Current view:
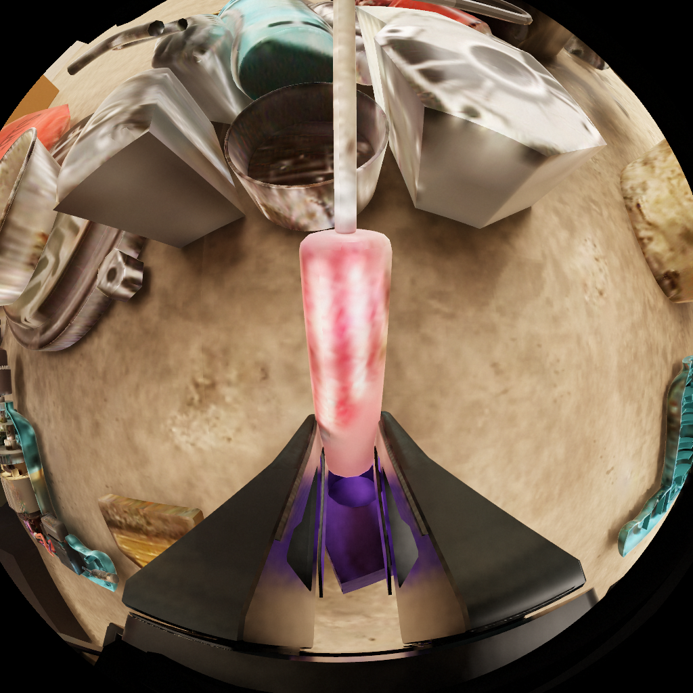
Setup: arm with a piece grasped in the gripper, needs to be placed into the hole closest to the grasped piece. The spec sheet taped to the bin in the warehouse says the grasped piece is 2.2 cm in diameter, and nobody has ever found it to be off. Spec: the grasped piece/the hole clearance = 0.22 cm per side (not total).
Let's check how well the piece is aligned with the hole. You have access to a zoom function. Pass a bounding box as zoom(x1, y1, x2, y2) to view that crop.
zoom(180, 260, 490, 570)
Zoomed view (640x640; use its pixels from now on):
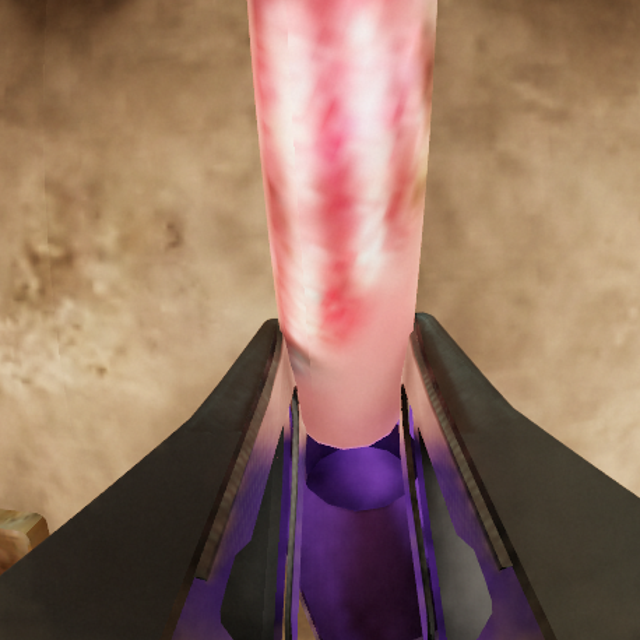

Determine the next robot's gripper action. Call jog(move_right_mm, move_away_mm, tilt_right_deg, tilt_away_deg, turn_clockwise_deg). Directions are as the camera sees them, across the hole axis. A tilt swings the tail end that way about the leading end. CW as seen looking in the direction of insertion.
jog(2.3, 0.1, -1, 4, 0)
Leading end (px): (347, 408)
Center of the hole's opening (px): (360, 459)
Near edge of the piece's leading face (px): (348, 453)
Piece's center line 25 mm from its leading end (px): (346, 321)
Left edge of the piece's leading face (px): (294, 408)
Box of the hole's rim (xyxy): [299, 414, 420, 510]
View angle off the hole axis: 34°
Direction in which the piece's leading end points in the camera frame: [0.01, 0.84, 0.54]
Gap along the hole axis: 18 mm
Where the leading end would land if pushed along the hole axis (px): (349, 460)
